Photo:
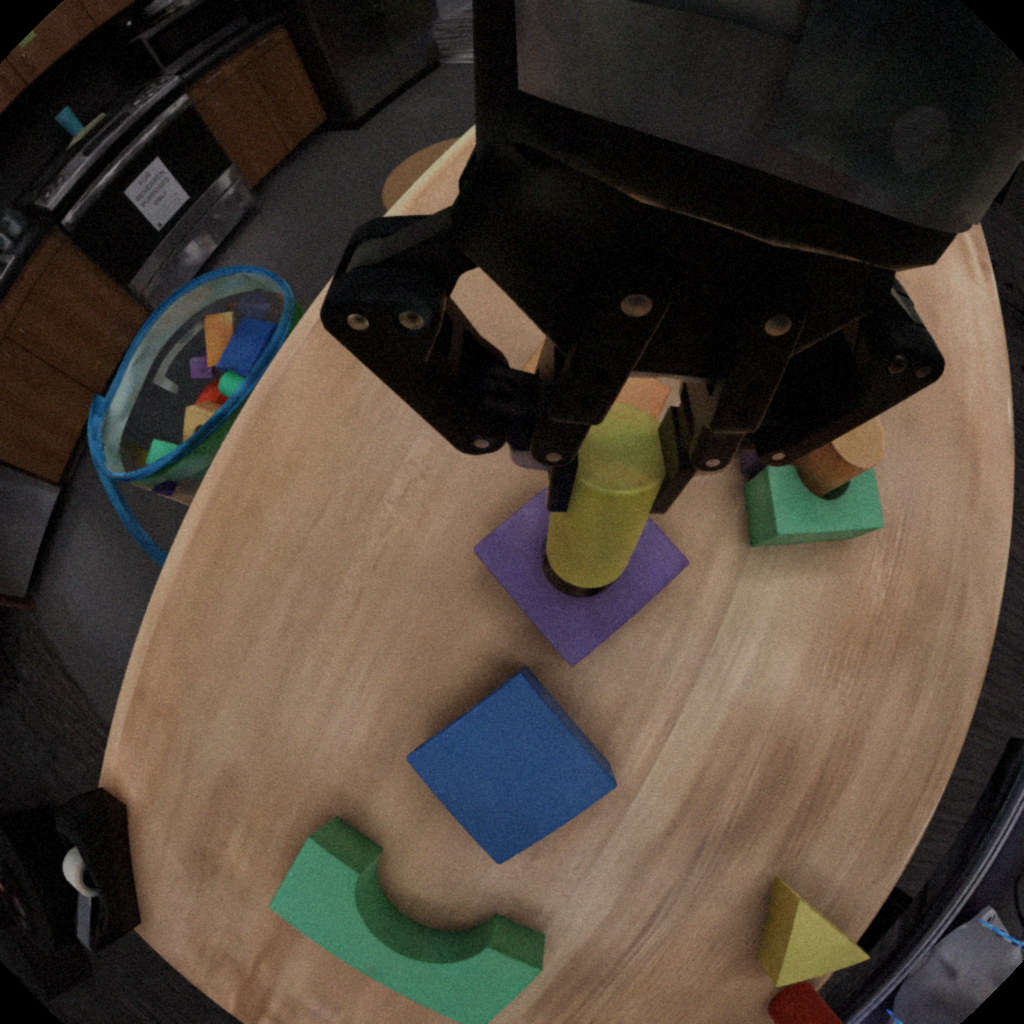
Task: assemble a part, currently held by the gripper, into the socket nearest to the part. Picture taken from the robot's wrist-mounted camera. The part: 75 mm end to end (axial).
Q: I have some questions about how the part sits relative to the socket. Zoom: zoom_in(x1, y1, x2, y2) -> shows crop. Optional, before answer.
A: zoom_in(450, 380, 690, 620)
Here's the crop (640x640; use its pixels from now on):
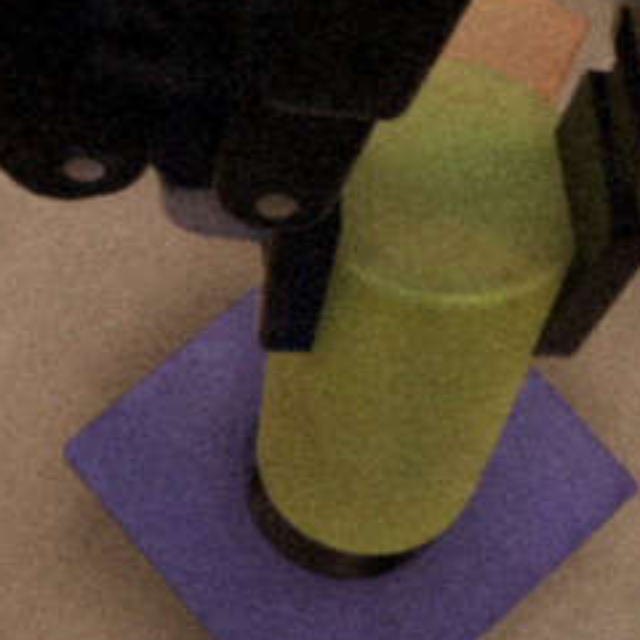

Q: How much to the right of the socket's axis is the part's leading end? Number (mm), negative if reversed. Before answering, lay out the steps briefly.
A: Lower end at [367, 453], socket at [351, 470]
Gap along the axis ≈ 10.4 mm
Pushed straight in, it lands at [364, 462]
Its miss has a component of 13.6 px right
Scale that way ≈ 5.58 px/mm
Offset = 13.6 / 5.58 = 2.4 mm
So: 2.4

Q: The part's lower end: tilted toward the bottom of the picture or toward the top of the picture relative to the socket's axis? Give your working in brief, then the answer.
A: Lower end at [367, 453]
50 mm back along its center line: [413, 287]
If it were straight, that would be at [388, 394]
The difference has a component of 111.0 px toward the top of the picture
At about 7.26 px/mm, that's 111.0 / 7.26 = 15.3 mm
Its top leans asin(15.3 / 50) = 18° that way, so its lower end points toward the bottom of the picture
So: Down

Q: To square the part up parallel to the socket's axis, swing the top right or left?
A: Left

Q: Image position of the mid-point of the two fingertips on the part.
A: [415, 288]

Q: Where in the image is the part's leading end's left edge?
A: [255, 451]

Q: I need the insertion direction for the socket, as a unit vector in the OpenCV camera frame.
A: [0.10, 0.23, 0.97]

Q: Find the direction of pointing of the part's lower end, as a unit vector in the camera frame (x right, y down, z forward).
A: [0.01, 0.52, 0.85]

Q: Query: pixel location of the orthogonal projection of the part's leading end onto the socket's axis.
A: [353, 461]
